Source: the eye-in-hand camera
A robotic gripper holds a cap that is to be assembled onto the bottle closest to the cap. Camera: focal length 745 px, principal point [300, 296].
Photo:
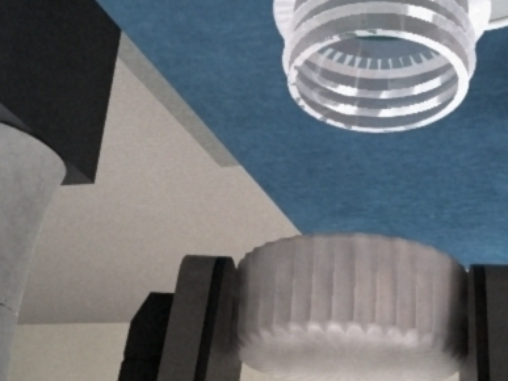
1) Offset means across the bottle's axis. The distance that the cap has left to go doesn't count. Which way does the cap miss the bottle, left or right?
left
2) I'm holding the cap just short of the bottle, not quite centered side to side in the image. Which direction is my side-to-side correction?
Rightward.
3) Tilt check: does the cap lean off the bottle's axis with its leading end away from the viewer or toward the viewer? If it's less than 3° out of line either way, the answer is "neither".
neither
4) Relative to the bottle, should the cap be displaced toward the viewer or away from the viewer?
Toward the viewer
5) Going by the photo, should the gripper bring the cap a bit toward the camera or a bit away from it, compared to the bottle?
A bit toward the camera, 2 mm.
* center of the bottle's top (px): [376, 87]
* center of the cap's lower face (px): [351, 278]
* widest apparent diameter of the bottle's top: 180 px
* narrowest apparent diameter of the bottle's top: 103 px
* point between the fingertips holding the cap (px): [347, 320]
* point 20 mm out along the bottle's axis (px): [370, 195]
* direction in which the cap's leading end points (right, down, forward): [0.07, -0.94, 0.32]
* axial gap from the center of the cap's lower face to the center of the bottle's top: 33 mm
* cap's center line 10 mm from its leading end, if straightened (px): [348, 339]
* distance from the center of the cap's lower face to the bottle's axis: 3 mm
